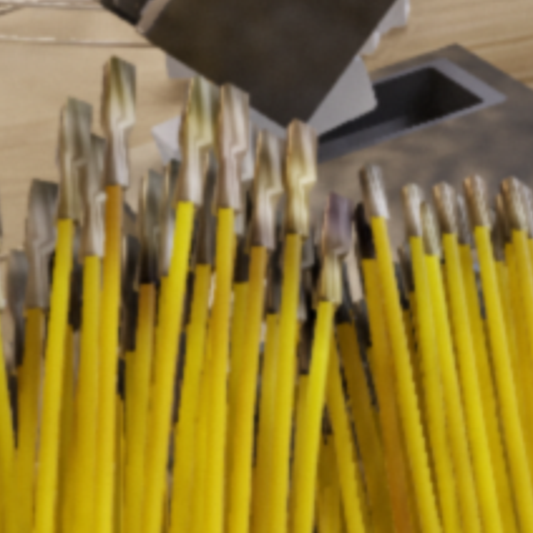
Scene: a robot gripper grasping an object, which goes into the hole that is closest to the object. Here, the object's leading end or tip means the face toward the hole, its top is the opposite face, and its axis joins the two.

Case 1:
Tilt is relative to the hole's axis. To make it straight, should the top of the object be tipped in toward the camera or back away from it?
It should be tipped 2.6 degrees in toward the camera.

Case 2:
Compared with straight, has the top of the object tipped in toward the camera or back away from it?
It has tipped 2.6 degrees back away from the camera.

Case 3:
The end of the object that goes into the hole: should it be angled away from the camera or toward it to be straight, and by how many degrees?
Away from the camera, 2.6°

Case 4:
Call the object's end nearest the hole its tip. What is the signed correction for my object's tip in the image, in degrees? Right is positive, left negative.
-10.1°

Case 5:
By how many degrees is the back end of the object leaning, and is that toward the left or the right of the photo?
10.1°, toward the left.

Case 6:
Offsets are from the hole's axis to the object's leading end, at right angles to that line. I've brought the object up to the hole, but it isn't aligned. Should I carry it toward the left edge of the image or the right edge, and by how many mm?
The right edge, 11.2 mm

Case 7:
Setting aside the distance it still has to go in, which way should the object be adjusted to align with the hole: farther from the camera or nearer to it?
Farther

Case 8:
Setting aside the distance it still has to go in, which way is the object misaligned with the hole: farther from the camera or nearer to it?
Nearer

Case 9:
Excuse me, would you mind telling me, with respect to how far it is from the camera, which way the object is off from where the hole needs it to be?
Too near the camera
